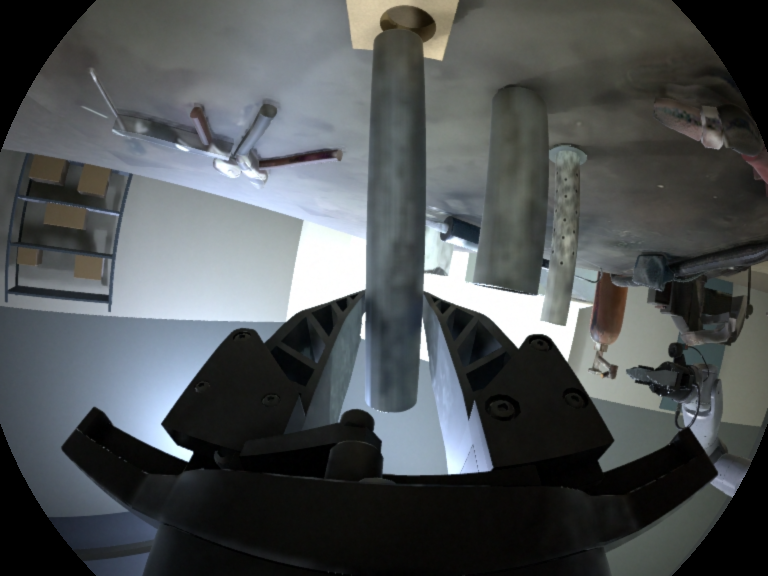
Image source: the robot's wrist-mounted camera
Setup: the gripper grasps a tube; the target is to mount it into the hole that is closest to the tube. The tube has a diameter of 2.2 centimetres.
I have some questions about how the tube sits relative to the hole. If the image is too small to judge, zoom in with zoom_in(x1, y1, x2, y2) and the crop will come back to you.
zoom_in(270, 0, 530, 260)
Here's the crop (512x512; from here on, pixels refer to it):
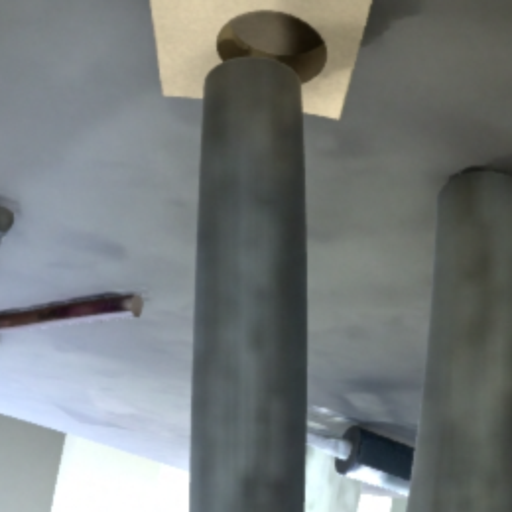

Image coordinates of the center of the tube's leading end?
(252, 86)

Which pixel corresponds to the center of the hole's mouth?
(271, 50)

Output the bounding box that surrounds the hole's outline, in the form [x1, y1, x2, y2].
[216, 10, 327, 87]

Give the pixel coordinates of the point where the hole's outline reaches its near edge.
(282, 12)

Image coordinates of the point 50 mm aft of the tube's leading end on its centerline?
(251, 269)

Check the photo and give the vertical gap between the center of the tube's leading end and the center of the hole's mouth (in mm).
6.1 mm

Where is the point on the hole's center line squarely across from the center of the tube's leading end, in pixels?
(267, 65)

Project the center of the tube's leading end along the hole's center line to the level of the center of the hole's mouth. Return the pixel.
(256, 70)

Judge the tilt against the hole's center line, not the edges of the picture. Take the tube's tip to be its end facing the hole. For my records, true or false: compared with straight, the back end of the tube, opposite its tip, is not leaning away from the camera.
False

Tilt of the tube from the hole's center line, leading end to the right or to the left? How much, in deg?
Left, 9.6 degrees

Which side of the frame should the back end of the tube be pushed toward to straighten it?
Left

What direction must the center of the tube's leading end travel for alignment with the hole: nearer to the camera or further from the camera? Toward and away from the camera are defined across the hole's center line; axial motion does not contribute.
Nearer

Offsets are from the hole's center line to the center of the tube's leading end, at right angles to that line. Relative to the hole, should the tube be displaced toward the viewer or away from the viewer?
Toward the viewer
